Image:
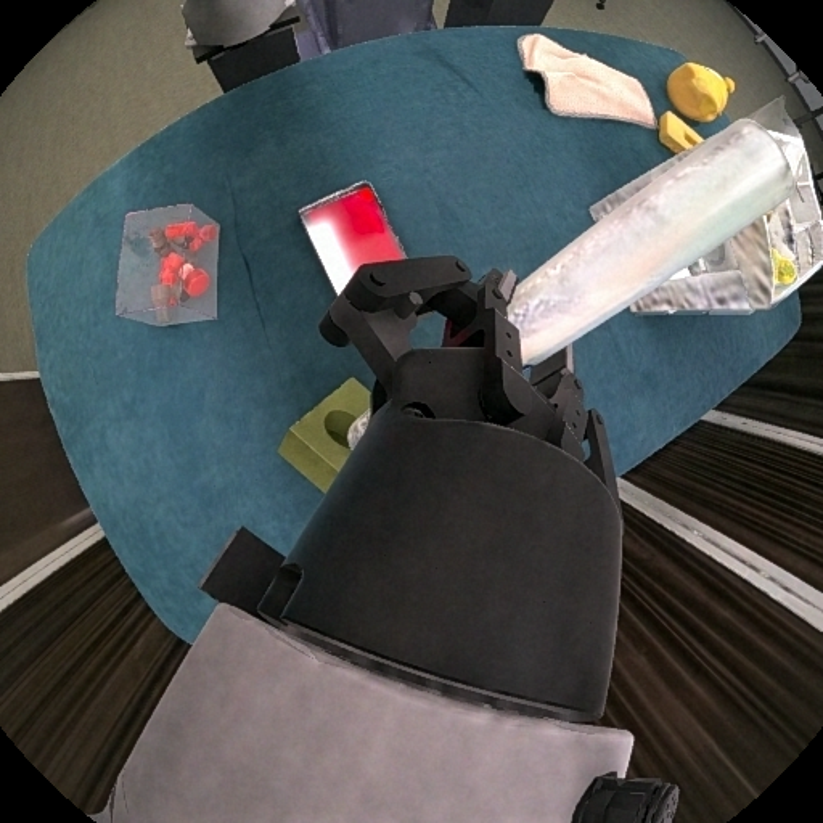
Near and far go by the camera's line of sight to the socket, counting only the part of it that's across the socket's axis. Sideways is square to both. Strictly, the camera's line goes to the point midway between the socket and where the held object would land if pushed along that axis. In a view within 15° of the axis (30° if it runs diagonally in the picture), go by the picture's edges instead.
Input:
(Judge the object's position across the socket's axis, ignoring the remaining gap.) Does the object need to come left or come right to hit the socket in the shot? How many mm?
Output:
Left, 19 mm
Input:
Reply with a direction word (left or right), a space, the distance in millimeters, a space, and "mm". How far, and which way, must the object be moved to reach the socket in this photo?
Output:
left 19 mm
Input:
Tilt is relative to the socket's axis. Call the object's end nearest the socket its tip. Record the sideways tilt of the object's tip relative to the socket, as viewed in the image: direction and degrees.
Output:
Left, 7.8°
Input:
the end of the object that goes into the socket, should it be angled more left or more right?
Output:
right
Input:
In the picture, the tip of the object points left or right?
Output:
left
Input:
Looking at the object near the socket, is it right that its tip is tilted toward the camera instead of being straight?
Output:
No
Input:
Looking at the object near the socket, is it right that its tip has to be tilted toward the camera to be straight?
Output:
Yes
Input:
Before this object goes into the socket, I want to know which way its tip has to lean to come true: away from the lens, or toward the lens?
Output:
Toward the lens
